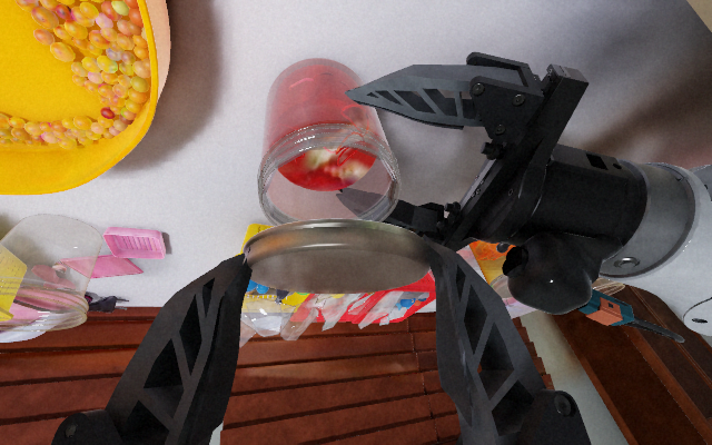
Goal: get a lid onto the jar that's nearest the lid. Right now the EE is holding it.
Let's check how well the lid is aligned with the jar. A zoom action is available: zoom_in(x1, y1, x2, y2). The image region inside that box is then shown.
zoom_in(190, 60, 460, 330)
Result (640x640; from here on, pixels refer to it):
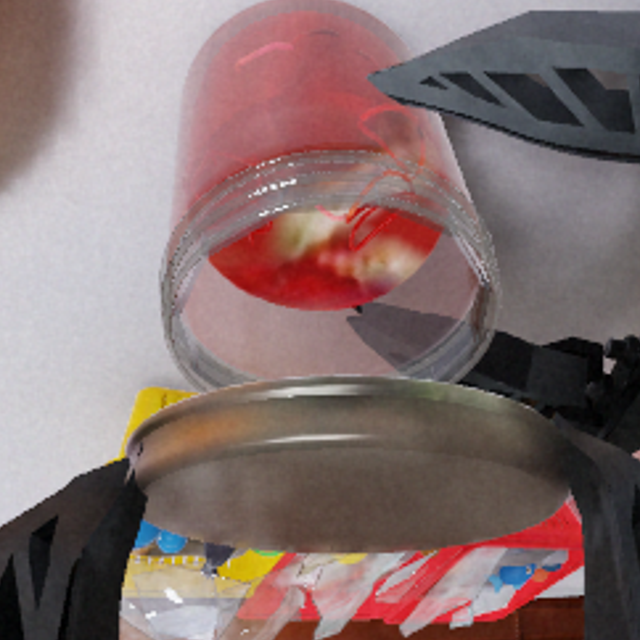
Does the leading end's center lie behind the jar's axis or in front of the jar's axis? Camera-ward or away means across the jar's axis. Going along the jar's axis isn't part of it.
in front
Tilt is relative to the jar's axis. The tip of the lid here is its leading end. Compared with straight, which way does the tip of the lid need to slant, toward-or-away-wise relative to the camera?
Away from the camera
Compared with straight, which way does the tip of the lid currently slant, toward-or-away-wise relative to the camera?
Toward the camera
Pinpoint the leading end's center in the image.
(352, 467)
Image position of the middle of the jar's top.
(339, 336)
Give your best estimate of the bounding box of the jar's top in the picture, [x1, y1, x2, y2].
[161, 197, 501, 429]
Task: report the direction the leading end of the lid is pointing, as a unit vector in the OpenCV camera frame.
[-0.02, -0.90, 0.43]
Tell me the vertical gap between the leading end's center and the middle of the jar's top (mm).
39.7
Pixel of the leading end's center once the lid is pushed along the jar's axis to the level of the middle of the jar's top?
(332, 324)
